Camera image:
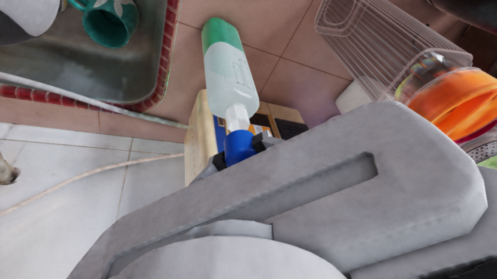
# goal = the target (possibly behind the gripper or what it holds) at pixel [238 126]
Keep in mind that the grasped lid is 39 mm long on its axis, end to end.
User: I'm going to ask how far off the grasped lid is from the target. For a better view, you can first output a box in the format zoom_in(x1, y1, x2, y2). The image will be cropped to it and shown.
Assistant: zoom_in(200, 50, 320, 170)
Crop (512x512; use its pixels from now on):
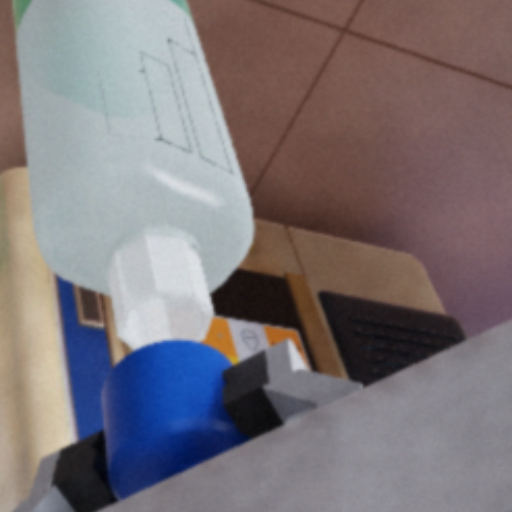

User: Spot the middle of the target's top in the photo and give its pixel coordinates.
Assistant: (165, 324)

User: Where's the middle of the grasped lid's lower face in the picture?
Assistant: (171, 391)

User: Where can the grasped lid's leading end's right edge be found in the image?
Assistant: (239, 378)

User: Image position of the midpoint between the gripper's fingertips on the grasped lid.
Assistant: (182, 422)

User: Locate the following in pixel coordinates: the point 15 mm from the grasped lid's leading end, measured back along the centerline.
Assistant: (179, 442)

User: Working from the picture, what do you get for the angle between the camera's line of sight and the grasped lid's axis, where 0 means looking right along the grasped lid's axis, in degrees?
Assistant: 43

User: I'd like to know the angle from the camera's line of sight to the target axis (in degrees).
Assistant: 48

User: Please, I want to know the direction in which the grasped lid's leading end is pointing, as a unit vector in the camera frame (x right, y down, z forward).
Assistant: [-0.14, -0.66, 0.74]

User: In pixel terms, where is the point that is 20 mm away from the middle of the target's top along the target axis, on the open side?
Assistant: (178, 389)

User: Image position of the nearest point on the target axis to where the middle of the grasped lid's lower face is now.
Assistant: (186, 424)

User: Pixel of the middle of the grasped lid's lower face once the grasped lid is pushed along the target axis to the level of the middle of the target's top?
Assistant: (150, 289)

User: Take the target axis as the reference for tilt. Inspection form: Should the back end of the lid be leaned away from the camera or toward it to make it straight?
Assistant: The back end should be leaned 10° away from the camera.

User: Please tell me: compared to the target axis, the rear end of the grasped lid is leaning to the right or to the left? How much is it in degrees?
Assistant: 1° left

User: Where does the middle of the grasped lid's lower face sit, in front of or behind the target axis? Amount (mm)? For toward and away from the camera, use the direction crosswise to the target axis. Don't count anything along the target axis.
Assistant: 12.9 mm in front

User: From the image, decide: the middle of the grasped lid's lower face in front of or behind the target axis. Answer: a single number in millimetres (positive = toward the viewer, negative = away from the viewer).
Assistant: +12.9
